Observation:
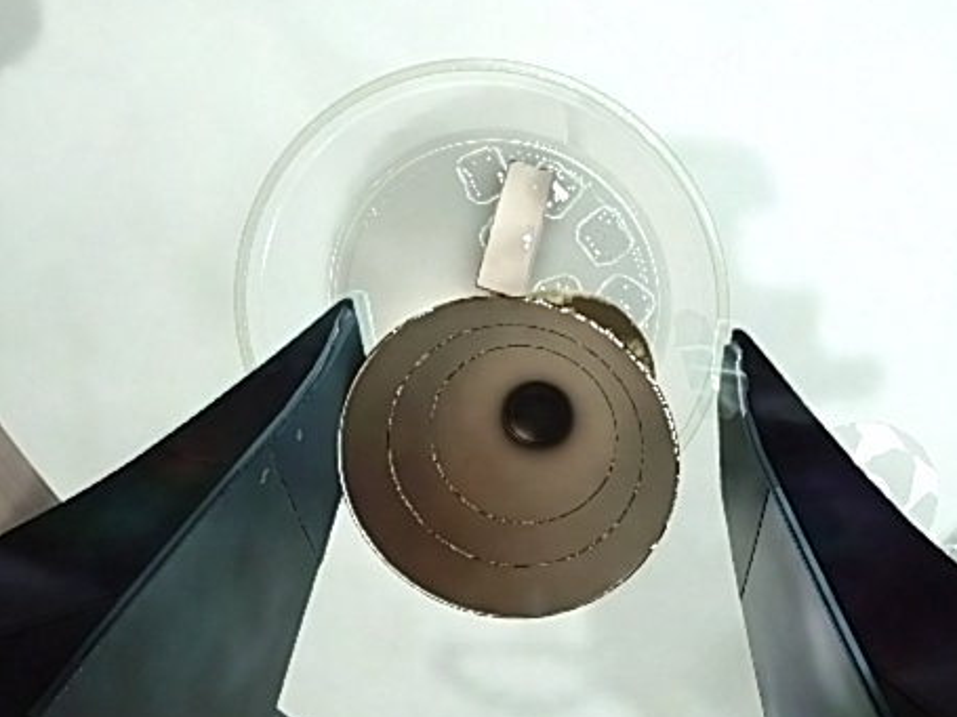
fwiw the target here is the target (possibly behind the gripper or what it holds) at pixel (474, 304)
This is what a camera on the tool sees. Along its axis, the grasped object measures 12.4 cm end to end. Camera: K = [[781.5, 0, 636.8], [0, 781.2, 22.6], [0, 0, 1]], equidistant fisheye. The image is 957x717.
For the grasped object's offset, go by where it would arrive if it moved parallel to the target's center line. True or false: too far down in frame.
True
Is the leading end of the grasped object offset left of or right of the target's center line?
Right
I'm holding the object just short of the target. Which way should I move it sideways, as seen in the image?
Left.
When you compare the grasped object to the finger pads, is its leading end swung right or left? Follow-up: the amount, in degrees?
0 deg
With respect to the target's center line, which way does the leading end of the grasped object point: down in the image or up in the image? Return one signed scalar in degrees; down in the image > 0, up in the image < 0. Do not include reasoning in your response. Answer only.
1
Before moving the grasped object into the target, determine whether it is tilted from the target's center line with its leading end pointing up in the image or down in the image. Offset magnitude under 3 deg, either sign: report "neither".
neither
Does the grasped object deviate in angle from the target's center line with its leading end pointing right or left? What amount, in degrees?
4 deg right
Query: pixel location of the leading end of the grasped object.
[561, 379]
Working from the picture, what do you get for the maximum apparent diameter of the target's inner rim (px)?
477
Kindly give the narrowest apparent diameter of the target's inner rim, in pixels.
461
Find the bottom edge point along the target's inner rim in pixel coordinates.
[473, 537]
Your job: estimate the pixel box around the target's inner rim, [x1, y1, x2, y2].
[245, 70, 715, 536]
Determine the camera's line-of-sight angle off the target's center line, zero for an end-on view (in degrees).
6
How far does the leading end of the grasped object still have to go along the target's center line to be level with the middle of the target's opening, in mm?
Unclear when looking along the axis: roughly 0 to 20 mm. A side view would help.
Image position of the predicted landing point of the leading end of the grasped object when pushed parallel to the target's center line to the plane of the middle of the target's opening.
[561, 375]
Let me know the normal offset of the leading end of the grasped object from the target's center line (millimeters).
33.0
